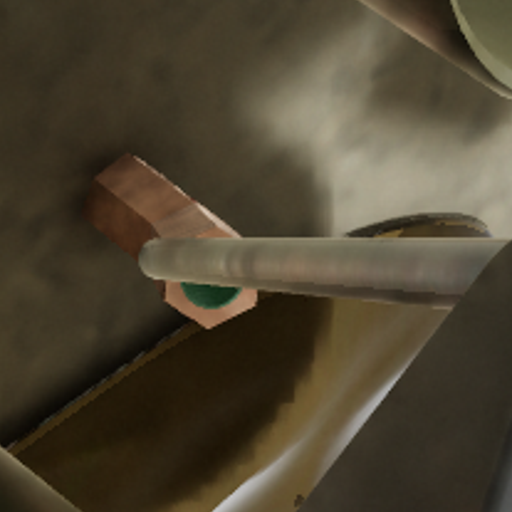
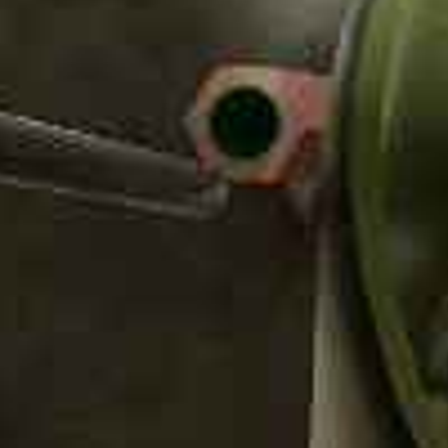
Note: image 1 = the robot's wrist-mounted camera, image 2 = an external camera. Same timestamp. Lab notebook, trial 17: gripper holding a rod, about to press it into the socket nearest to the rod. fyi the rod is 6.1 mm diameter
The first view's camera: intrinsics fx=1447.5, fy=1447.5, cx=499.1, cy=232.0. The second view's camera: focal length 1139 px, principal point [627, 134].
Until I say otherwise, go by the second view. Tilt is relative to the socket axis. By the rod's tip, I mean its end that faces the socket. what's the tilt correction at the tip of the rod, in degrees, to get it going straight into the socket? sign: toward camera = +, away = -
-7°

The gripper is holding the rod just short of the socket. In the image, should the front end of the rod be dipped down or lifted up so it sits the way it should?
up

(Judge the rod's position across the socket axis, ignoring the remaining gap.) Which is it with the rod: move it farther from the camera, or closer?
Move it closer to the camera, 3 mm.

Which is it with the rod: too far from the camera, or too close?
Too far from the camera, 3 mm.

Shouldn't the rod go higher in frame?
Yes

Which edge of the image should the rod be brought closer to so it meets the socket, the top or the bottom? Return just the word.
top
